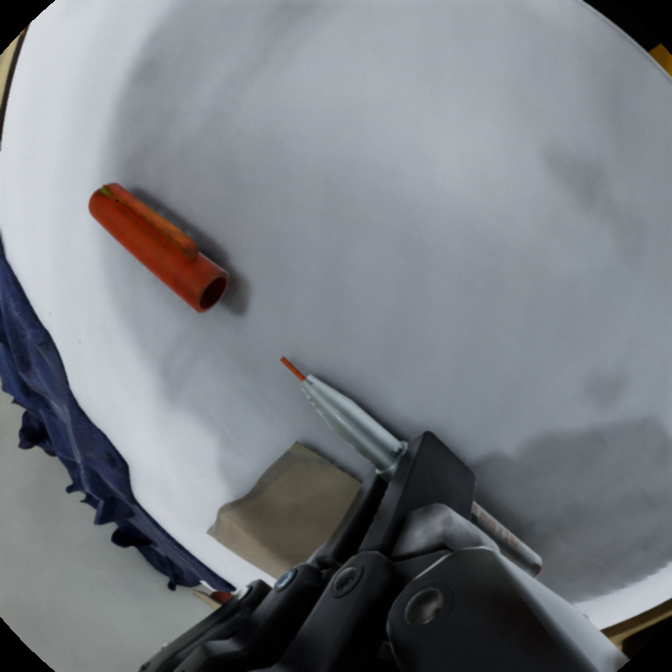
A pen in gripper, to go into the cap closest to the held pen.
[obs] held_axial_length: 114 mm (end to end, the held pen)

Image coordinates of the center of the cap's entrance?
(213, 293)
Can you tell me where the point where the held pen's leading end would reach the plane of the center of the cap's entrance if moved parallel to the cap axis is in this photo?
(216, 308)
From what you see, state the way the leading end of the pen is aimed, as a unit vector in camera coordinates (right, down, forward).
[-0.73, -0.67, 0.07]
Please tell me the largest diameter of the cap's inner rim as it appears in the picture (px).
38 px
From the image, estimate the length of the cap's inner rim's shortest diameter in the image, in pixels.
17 px
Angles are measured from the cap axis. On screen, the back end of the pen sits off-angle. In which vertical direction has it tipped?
Down
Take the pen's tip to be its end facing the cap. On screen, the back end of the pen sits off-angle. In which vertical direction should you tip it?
Up
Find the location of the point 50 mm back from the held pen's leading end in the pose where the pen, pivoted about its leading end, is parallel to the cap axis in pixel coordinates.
(435, 465)
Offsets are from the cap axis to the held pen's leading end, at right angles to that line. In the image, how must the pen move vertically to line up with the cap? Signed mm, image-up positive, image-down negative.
+2.5 mm
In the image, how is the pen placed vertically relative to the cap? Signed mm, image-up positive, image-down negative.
-2.5 mm
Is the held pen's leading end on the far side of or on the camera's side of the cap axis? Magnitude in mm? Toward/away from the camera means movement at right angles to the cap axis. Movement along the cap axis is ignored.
Far side, 7.1 mm
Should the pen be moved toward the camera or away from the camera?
toward the camera
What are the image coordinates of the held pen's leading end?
(281, 358)
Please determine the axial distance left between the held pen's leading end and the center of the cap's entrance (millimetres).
22.7 mm
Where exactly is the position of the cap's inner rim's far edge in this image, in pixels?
(219, 298)
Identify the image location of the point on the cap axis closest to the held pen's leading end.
(284, 347)
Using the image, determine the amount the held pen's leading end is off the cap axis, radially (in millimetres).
7.5 mm
